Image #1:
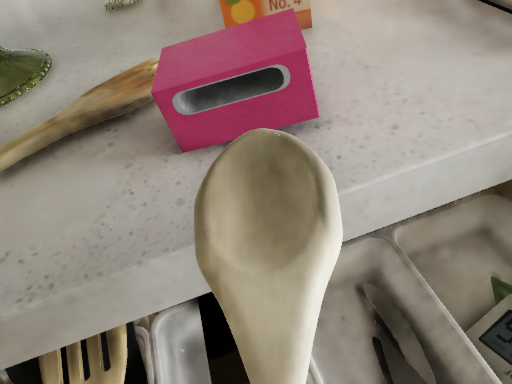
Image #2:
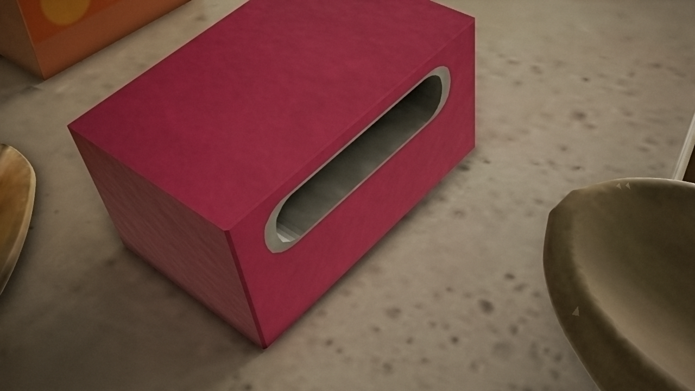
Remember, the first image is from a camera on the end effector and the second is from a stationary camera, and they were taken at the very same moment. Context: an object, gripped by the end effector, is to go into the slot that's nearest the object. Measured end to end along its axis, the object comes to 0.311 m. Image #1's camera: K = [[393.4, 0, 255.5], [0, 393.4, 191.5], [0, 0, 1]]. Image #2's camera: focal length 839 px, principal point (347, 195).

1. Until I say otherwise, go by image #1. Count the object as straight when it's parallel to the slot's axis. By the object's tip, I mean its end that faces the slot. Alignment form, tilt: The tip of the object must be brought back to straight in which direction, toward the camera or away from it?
The tip must be brought back 11.4° away from the camera.
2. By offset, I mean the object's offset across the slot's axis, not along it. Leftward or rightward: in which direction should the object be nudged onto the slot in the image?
Leftward
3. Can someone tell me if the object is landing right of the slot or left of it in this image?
It's landing right of it.
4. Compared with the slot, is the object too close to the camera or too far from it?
Too close
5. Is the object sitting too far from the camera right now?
No
